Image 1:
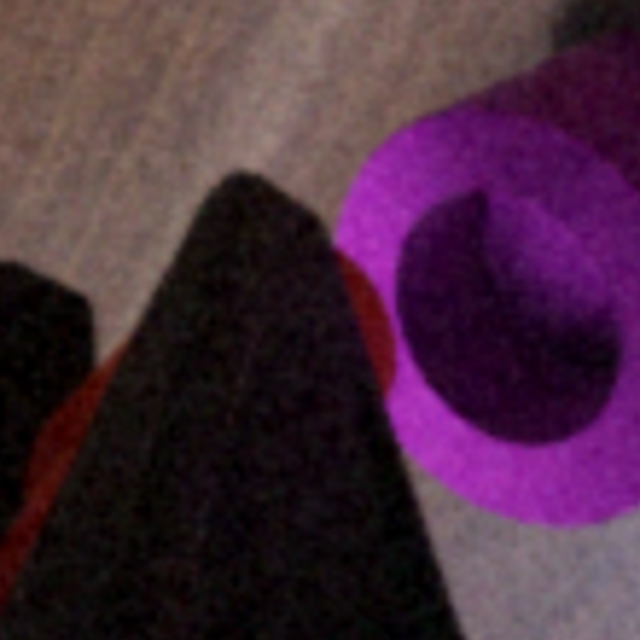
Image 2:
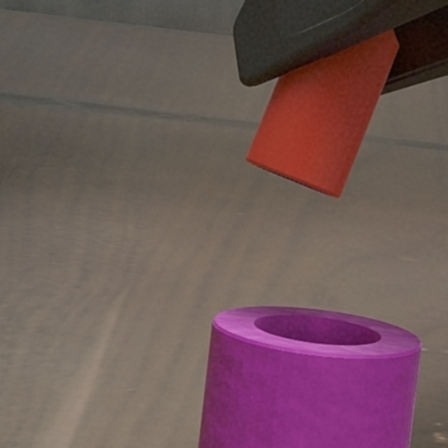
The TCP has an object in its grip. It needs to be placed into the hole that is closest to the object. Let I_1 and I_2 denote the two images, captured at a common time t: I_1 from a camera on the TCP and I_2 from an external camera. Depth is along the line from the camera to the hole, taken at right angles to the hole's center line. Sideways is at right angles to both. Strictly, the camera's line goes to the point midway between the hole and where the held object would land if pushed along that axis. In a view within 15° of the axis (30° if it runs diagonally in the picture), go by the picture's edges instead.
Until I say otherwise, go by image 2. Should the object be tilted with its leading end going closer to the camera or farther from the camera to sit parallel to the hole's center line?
Farther
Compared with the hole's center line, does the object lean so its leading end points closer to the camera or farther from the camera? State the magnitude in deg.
Closer, 10 deg
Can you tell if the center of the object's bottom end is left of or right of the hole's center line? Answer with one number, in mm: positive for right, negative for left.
-8
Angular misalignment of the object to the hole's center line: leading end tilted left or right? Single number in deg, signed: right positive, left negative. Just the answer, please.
-15
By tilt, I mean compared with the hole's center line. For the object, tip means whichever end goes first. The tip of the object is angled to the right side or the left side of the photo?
It is angled to the left side.
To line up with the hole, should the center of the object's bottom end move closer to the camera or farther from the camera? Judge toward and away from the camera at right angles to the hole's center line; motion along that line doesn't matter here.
Closer
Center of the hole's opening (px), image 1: (502, 316)
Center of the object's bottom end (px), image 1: (287, 339)
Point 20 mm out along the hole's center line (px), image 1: (385, 400)
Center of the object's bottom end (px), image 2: (291, 180)
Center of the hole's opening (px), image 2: (317, 330)
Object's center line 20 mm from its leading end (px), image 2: (334, 75)
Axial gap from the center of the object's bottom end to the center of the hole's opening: 26 mm
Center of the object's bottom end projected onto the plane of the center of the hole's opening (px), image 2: (275, 322)
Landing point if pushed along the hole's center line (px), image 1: (447, 242)
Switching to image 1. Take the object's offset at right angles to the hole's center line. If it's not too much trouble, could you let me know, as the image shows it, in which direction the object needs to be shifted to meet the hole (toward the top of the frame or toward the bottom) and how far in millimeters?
Toward the bottom of the frame, 8 mm
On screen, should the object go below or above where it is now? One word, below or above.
below
